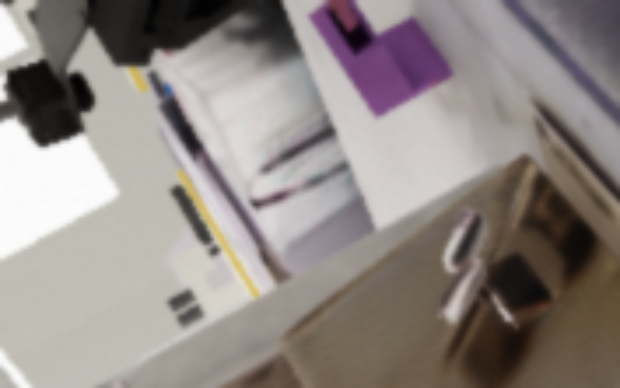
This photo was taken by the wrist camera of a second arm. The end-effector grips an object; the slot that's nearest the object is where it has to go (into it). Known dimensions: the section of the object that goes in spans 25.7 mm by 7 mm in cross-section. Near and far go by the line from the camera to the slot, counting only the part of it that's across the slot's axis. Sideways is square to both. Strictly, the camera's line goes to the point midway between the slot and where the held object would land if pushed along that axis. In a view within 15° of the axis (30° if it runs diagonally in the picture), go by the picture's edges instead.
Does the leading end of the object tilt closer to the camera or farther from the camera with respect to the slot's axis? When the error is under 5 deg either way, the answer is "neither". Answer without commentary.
neither

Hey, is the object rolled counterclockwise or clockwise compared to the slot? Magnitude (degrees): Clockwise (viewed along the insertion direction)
2 deg clockwise
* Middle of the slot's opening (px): (349, 26)
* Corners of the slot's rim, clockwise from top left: (328, 13), (344, 1), (370, 39), (353, 51)
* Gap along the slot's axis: 3.8 mm
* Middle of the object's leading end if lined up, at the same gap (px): (345, 20)
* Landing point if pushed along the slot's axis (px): (351, 23)
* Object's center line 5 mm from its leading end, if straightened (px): (343, 10)
